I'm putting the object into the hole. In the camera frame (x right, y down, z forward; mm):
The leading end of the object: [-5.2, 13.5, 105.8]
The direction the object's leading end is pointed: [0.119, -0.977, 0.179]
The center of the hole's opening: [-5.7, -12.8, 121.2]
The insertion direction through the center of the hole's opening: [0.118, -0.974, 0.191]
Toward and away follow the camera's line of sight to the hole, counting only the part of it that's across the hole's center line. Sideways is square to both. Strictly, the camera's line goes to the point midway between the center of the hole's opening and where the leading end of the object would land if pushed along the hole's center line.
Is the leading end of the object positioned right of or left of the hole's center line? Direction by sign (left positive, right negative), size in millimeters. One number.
-3.2

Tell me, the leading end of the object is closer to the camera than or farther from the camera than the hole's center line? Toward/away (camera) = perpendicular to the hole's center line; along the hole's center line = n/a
Closer

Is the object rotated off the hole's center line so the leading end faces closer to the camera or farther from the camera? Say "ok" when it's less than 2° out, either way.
ok
